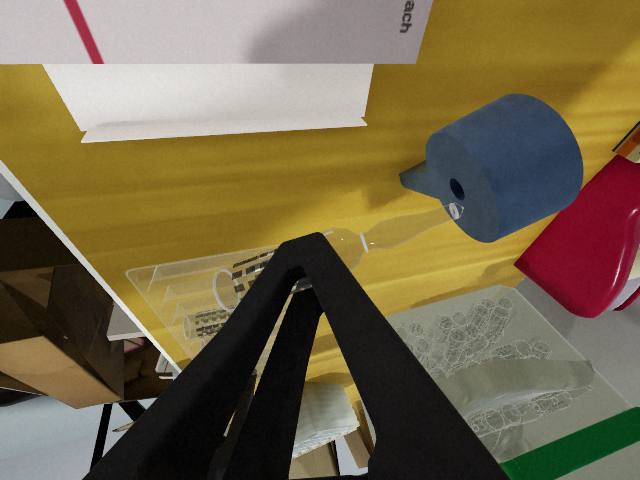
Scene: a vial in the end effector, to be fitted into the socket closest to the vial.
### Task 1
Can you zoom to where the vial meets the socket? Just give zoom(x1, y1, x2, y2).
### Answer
zoom(360, 160, 530, 330)
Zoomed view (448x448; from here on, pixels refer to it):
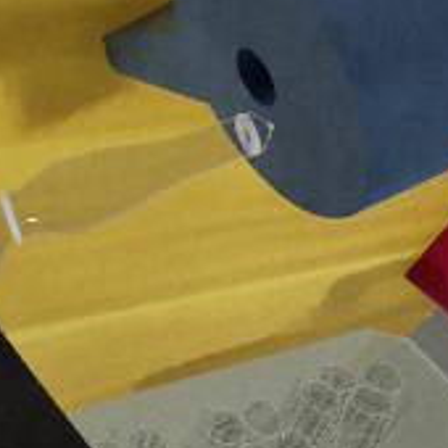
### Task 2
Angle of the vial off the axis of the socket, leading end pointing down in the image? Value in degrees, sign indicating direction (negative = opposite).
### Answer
7
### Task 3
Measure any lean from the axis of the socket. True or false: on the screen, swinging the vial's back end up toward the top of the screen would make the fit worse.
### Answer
True
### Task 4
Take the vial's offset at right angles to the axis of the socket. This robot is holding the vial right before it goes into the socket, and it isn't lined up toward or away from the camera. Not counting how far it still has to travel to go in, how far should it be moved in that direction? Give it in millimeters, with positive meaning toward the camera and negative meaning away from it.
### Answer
-6.6 mm
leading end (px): [273, 125]
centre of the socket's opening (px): [255, 77]
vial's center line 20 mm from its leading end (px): [105, 184]
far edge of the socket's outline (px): [244, 84]
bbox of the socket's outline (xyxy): [236, 47, 275, 107]
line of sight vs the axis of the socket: 68°
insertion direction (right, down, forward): [0.89, -0.45, -0.11]
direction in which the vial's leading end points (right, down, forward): [0.93, -0.33, -0.18]
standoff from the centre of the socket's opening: 3.4 mm
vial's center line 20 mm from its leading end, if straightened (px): [114, 202]
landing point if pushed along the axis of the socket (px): [301, 111]
